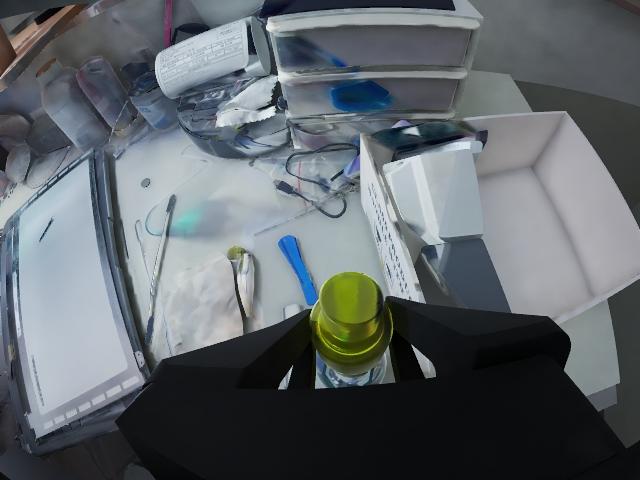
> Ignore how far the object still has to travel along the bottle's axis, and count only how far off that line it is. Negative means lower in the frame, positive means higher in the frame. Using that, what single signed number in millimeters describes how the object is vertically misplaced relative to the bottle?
+11.3 mm
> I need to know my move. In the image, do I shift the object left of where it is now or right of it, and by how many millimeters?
Left of it, 0.9 mm
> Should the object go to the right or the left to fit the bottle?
It should go to the left.
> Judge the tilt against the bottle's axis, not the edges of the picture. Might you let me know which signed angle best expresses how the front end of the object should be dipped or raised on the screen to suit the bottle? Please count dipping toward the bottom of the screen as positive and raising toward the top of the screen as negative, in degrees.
-6°
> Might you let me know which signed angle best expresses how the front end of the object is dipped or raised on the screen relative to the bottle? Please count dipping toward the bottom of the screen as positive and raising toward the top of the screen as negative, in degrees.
+6°
